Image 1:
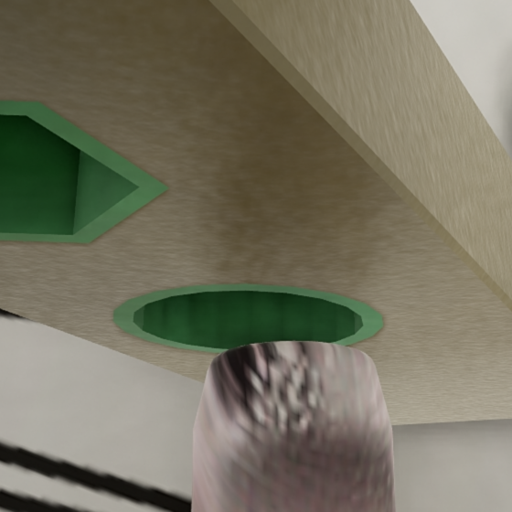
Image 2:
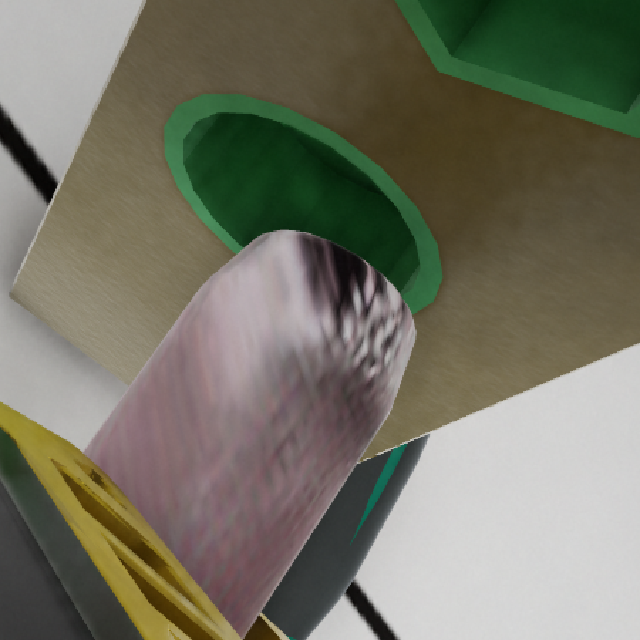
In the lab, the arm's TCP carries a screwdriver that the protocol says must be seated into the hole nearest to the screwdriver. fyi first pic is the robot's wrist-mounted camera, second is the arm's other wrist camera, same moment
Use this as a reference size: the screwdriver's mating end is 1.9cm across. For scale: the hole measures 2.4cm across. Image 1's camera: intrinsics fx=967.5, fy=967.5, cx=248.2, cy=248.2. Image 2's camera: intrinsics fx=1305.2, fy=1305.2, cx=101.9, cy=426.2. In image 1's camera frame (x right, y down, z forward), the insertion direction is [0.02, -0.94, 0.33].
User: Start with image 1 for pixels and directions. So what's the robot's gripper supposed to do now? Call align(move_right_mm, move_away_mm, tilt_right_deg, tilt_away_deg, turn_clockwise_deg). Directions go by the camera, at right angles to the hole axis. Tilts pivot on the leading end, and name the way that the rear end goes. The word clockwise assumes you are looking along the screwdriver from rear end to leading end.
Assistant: align(-4.5, 5.1, -1, -1, 0)
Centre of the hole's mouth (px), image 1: [247, 323]
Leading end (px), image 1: [291, 347]
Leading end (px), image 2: [342, 278]
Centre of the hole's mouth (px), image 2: [297, 213]
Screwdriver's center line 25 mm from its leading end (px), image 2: [183, 511]
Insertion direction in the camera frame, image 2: [0.56, -0.78, 0.27]
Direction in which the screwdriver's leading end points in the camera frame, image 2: [0.56, -0.79, 0.25]
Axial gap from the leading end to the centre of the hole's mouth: 3.7 mm
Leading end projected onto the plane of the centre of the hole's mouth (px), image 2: [364, 247]
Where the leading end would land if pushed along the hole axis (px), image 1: [291, 311]
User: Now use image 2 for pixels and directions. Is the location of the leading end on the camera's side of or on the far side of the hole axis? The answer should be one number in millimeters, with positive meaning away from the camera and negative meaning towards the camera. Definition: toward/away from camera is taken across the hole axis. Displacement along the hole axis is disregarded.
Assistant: -1.8
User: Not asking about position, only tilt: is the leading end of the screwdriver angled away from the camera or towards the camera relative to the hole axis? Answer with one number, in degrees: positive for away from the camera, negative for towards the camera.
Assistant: -2
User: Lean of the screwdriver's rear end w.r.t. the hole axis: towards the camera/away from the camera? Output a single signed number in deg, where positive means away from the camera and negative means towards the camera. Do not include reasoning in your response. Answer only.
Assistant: 2
